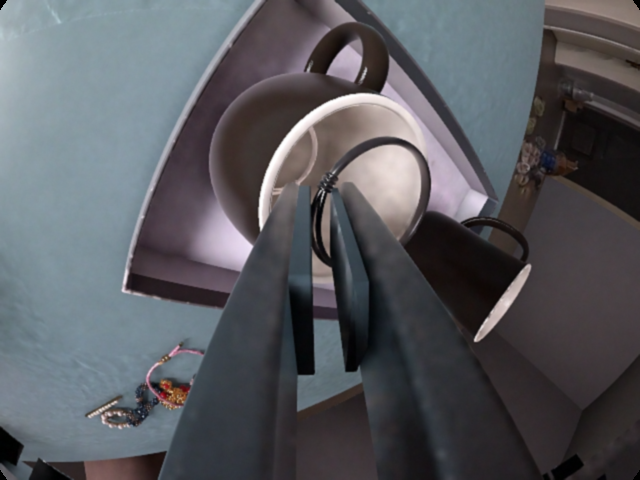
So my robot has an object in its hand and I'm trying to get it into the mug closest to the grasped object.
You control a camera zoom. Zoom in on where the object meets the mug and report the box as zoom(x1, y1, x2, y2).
zoom(150, 60, 450, 360)
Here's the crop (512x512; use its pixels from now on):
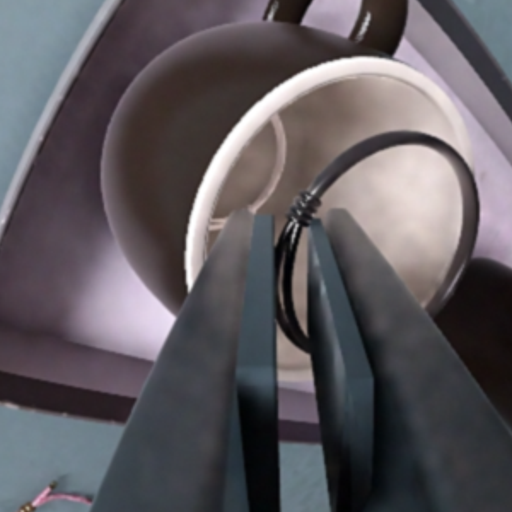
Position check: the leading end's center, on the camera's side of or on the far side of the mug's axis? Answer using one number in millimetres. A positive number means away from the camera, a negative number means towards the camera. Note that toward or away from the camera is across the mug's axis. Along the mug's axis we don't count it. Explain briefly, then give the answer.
Leading end at (378, 254), mug at (360, 239)
Gap along the axis ≈ 9.1 mm
Pushed straight in, it lands at (349, 234)
Its miss has a component of 11.4 px towards the camera
Scale that way ≈ 3.56 px/mm
Offset = 11.4 / 3.56 = 3.2 mm
Final answer: -3.2
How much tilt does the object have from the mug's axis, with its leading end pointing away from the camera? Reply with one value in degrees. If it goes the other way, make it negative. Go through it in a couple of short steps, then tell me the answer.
Leading end at (378, 254)
10 mm back along its center line: (415, 278)
If it were straight, that would be at (415, 278)
The difference has a component of 0.6 px towards the camera
At about 3.46 px/mm, that's 0.6 / 3.46 = 0.2 mm
Its tail end leans asin(0.2 / 10) = 1° that way, so its leading end points away from the camera
Final answer: 1
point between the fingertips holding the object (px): (290, 275)
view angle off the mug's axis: 46°
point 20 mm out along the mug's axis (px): (429, 285)
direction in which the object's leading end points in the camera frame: [-0.48, -0.49, 0.72]
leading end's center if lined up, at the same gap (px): (389, 258)
